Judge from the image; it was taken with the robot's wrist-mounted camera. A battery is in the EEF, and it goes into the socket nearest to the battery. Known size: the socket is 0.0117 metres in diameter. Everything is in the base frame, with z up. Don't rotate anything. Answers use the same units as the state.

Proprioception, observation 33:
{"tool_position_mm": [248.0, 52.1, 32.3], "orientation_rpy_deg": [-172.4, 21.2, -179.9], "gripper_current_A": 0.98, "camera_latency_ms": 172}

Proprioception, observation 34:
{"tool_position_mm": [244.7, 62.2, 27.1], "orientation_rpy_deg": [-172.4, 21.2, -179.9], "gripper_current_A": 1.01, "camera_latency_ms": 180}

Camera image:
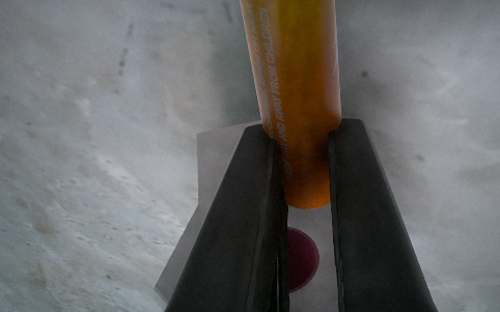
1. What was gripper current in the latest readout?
1.01 A
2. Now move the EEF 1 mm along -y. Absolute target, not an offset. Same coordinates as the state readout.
[244.7, 61.2, 27.1]
